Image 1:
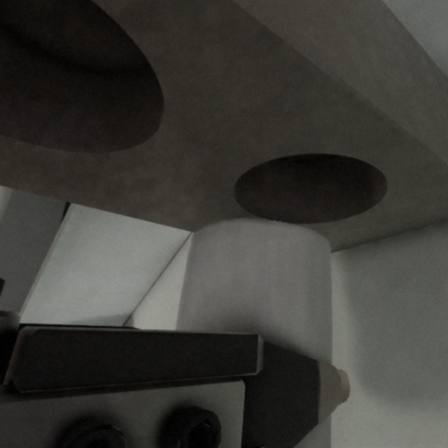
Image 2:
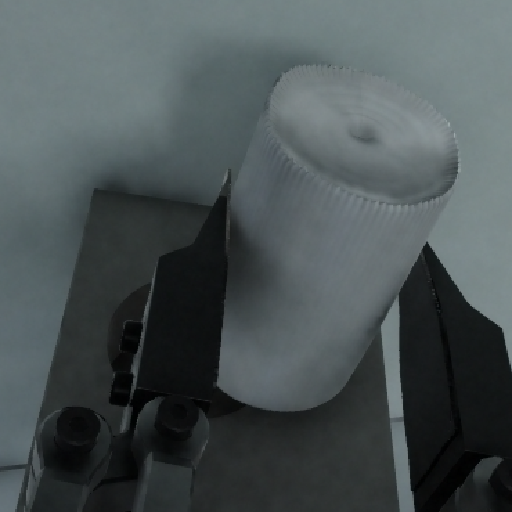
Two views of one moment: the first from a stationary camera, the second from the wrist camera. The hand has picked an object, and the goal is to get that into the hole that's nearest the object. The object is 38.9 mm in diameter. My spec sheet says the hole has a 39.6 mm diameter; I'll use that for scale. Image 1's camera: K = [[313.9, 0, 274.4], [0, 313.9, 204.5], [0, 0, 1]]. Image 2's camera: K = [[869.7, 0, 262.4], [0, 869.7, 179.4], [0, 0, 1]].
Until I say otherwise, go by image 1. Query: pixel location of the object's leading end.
(262, 238)

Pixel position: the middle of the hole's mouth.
(309, 196)

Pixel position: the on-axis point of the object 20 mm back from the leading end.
(256, 314)

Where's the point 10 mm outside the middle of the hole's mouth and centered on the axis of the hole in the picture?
(311, 232)

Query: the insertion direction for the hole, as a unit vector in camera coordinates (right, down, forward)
[0.00, -0.91, 0.42]

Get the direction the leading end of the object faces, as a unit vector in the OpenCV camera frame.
[0.06, -0.92, 0.38]

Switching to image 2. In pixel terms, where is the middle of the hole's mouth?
(192, 342)

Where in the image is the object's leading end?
(270, 339)

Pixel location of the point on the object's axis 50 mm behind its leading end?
(342, 180)

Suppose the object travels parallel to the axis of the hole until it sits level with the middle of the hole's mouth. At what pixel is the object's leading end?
(263, 361)

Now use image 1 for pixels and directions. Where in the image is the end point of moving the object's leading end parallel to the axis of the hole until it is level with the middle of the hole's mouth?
(262, 212)

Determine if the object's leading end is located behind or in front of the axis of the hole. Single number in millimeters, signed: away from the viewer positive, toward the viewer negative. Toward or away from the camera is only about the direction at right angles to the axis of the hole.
10.3

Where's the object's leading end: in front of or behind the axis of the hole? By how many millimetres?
Behind, 10.3 mm

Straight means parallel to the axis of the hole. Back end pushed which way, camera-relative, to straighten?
Toward the camera.

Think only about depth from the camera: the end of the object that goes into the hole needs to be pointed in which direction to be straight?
Away from the camera

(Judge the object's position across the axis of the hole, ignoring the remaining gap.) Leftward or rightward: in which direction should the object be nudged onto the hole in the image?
Rightward

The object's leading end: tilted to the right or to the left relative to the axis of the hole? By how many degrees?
Right, 3°

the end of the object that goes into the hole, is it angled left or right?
right
